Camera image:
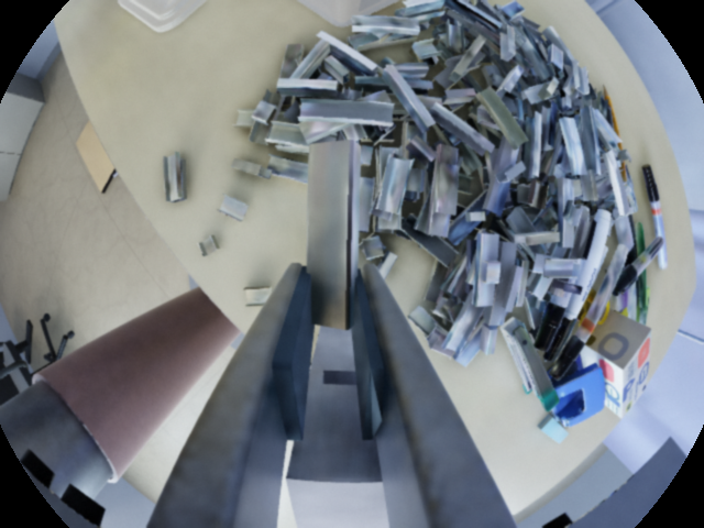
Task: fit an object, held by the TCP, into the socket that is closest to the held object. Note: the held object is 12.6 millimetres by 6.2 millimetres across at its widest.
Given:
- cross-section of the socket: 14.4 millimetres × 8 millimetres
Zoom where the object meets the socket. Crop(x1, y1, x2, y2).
crop(180, 150, 480, 450)
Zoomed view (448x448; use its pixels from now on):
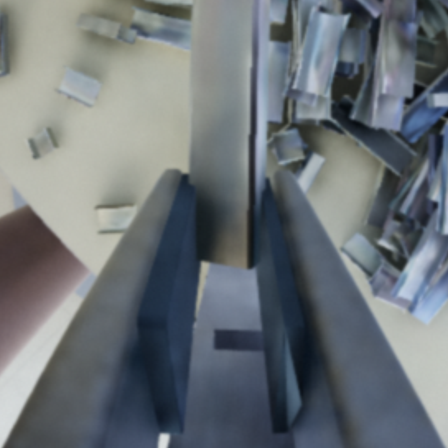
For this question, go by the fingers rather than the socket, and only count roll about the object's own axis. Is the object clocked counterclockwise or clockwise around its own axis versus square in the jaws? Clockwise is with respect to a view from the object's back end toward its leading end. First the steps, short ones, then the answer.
Across its leading end, its midline runs from [196, 253] to [257, 263]
Square in the fingers, that would run from [192, 258] to [259, 258]
So it's rolled about 24° clockwise
=> clockwise
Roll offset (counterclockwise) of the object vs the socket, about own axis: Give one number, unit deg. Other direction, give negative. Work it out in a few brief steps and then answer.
Across its leading end, its midline runs from [196, 253] to [257, 263]
Matched to the socket, that would run from [192, 257] to [259, 259]
So it's rolled about 21° clockwise
=> -21
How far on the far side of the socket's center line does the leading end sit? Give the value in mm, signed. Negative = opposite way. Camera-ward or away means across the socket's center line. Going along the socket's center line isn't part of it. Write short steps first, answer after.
Leading end at [225, 258], socket at [247, 340]
Gap along the axis ≈ 19.2 mm
Pushed straight in, it lands at [224, 343]
Its miss has a component of 3.9 px to the near side
Scale that way ≈ 2.61 px/mm
Offset = 3.9 / 2.61 = 1.5 mm
=> -1.5
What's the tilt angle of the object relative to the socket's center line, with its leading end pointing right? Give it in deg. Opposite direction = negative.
+1
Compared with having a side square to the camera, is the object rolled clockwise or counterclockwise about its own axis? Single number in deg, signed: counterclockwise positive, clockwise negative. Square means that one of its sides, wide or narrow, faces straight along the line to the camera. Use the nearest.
-24
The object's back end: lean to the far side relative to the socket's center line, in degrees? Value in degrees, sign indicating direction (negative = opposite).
0
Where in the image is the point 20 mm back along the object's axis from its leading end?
[226, 152]
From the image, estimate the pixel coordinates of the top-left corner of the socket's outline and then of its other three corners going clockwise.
[214, 329], [280, 330], [283, 351], [211, 349]
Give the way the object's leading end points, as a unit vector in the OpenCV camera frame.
[-0.02, 0.99, 0.15]
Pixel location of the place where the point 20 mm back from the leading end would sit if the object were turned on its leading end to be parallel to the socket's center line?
[228, 152]
